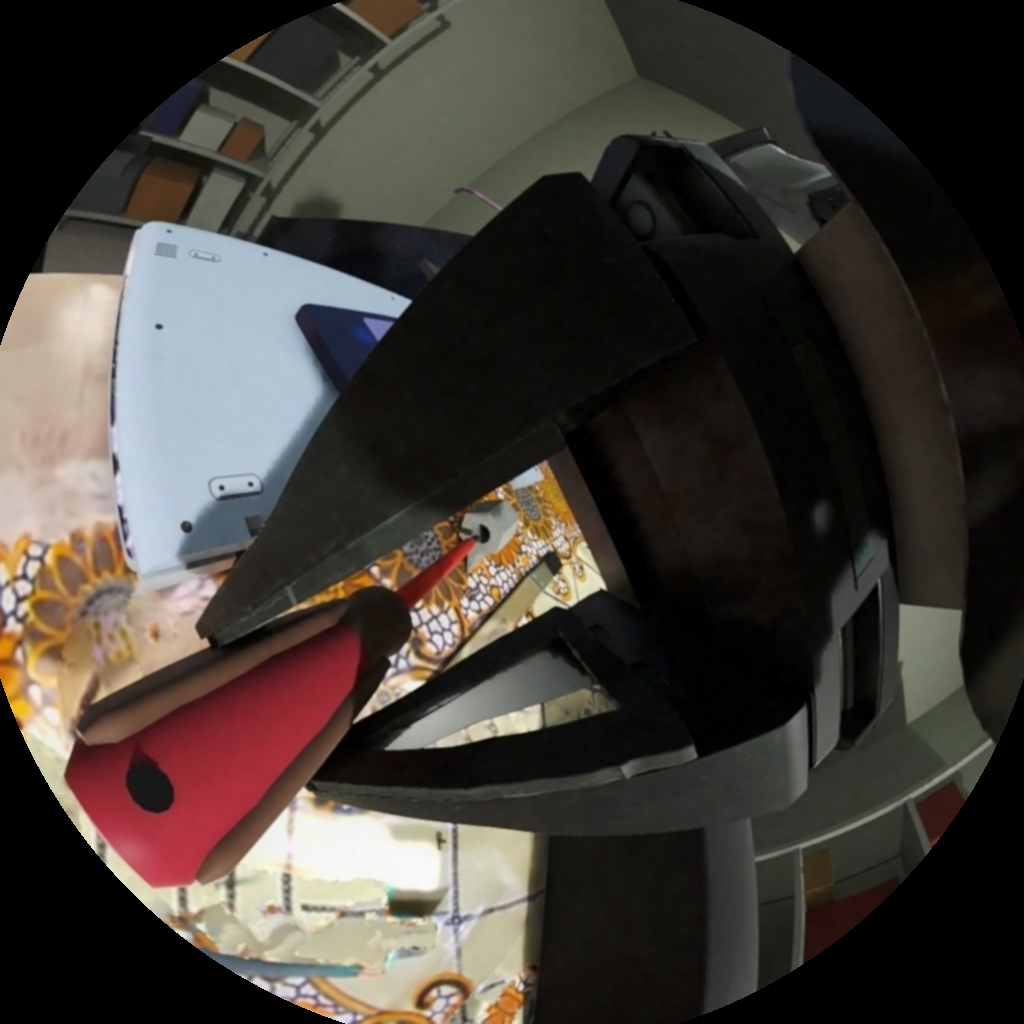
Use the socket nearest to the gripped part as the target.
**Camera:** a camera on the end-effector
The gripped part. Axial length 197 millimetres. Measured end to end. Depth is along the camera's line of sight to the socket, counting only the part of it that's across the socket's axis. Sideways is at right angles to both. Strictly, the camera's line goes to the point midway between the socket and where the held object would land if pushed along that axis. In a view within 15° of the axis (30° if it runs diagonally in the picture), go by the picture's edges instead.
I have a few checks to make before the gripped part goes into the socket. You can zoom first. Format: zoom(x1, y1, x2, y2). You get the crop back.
zoom(430, 490, 530, 590)
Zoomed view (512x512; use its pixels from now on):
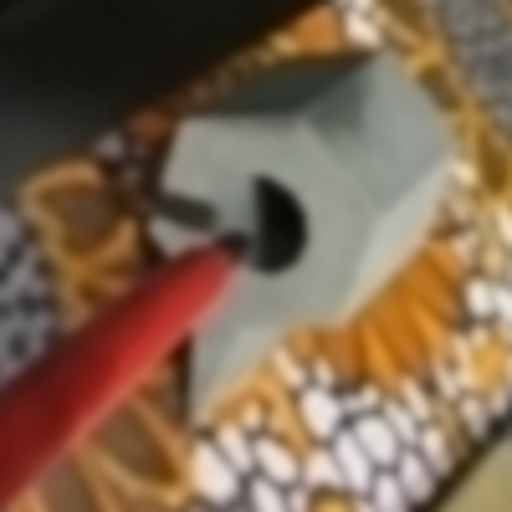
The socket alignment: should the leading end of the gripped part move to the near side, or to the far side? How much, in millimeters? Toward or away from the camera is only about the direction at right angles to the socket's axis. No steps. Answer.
near side, 1.7 mm
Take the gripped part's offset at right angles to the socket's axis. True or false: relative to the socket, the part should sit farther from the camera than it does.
False
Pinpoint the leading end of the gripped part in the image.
(244, 238)
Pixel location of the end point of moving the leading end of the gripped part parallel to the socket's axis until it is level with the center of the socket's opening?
(250, 233)
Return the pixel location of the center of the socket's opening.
(260, 224)
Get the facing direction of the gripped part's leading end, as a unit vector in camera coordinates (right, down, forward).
[0.17, -0.13, 0.98]
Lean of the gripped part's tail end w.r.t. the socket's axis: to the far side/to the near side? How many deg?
near side, 14°
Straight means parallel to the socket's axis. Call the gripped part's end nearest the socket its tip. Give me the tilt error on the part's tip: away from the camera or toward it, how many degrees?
Away from the camera, 14°
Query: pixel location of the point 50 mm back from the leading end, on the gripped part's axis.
(88, 354)
